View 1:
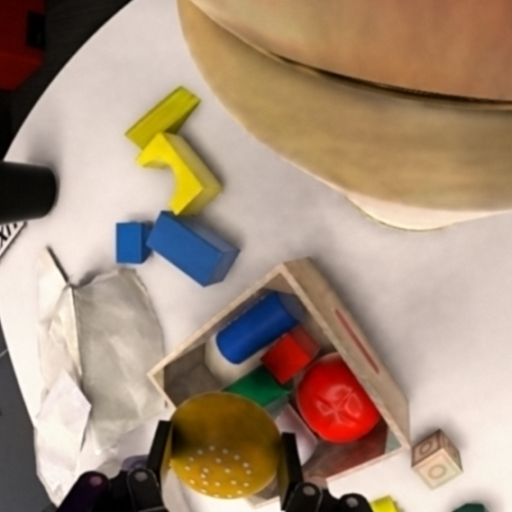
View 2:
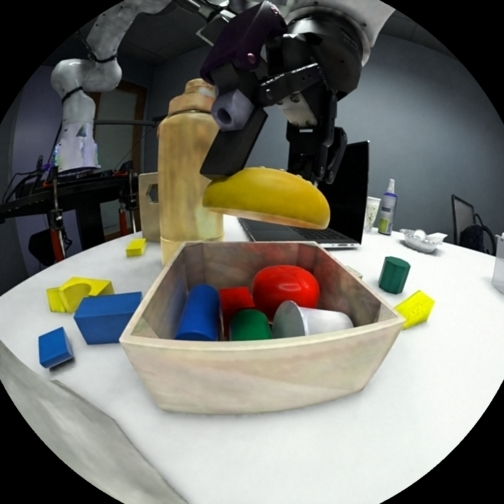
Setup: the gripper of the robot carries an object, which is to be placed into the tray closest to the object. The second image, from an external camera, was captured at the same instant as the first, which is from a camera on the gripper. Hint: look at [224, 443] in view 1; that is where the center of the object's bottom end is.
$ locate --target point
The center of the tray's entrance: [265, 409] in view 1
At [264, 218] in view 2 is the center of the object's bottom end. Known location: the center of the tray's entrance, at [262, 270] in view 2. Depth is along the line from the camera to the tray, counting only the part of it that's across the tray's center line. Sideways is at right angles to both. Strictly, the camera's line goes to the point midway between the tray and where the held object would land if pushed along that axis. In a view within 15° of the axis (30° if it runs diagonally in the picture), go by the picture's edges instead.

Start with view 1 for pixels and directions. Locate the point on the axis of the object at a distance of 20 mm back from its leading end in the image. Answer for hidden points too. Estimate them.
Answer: [216, 463]

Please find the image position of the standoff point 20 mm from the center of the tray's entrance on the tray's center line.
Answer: [254, 425]

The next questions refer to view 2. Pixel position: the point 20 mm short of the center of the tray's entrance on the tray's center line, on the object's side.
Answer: [264, 240]

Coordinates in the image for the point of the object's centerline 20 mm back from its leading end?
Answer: [270, 182]

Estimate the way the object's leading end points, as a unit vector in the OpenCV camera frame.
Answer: [-0.16, 0.98, 0.12]

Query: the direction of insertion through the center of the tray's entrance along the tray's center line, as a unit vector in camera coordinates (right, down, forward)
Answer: [-0.04, 0.94, 0.34]

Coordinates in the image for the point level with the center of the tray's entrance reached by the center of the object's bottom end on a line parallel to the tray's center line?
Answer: [260, 279]

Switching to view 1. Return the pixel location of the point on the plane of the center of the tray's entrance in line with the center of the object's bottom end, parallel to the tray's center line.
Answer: [248, 414]

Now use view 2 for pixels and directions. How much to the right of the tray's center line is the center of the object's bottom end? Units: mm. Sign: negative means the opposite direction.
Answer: -1

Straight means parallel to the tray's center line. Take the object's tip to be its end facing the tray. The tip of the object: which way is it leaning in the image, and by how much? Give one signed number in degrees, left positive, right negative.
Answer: 6°

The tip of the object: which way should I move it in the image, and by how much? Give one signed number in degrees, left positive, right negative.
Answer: -6°

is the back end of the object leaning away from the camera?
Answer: yes

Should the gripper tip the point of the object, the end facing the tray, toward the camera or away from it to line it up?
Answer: Away from it

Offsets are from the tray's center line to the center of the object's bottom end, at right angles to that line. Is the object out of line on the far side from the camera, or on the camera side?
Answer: On the camera side, 13 mm.

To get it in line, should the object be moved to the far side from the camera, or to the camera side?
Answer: To the far side from the camera, 13 mm.

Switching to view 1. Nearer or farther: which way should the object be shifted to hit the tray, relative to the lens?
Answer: Nearer

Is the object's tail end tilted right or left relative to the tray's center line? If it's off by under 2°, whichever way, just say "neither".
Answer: right
